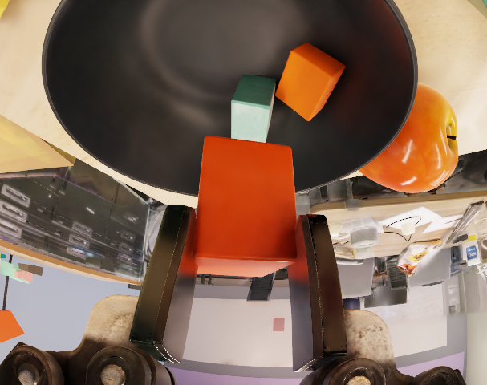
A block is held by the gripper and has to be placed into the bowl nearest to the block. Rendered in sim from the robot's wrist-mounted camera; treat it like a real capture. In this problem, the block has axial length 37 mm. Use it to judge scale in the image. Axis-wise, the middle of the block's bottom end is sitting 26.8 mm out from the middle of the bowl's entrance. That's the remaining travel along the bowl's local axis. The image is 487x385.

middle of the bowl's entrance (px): (225, 127)
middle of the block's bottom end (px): (239, 167)
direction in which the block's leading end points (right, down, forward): [0.05, -0.91, 0.42]
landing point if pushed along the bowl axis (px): (240, 112)
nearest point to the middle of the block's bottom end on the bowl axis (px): (222, 180)
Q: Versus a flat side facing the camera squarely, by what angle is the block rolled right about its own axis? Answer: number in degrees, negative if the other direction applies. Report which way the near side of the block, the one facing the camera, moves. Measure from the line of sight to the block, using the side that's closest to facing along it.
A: +9
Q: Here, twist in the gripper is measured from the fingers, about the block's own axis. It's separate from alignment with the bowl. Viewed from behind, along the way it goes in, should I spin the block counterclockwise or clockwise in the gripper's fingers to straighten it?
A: counterclockwise
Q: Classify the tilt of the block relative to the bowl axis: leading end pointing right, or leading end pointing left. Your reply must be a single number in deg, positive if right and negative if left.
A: 0
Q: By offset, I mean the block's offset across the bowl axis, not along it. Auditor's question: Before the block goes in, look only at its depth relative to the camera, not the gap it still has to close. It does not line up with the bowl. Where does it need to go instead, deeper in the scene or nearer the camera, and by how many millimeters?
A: Deeper in the scene, 10.6 mm
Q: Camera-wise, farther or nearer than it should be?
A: Nearer
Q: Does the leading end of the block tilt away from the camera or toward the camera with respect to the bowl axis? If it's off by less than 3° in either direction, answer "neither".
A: neither
